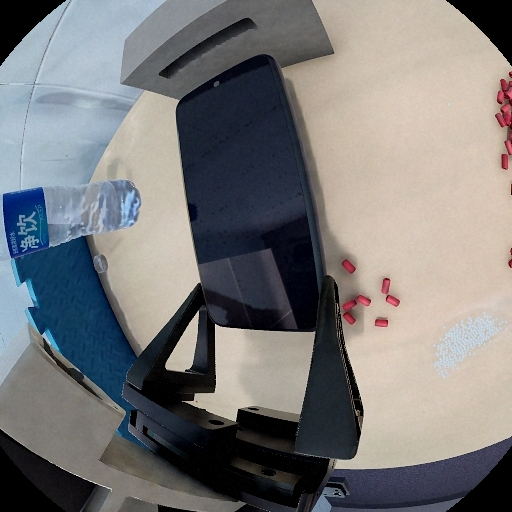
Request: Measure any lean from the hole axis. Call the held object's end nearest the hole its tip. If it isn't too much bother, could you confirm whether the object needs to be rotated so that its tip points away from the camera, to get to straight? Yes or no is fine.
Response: No
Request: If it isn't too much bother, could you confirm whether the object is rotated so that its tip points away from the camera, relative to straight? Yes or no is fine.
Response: Yes
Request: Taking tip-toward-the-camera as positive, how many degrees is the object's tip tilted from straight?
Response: -5.5 degrees
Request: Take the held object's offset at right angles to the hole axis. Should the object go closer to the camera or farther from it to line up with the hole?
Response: Closer
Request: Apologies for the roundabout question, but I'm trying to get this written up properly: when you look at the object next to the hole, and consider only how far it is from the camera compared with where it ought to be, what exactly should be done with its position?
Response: Move it closer to the camera
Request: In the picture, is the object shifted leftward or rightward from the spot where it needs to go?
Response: It's shifted rightward.
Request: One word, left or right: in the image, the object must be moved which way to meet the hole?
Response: left
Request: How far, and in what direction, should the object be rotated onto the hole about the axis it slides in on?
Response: 1.5 degrees counterclockwise
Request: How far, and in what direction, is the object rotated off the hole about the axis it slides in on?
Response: 1.5 degrees clockwise
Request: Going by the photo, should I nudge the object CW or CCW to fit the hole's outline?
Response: Nudge it 1.5° CCW.
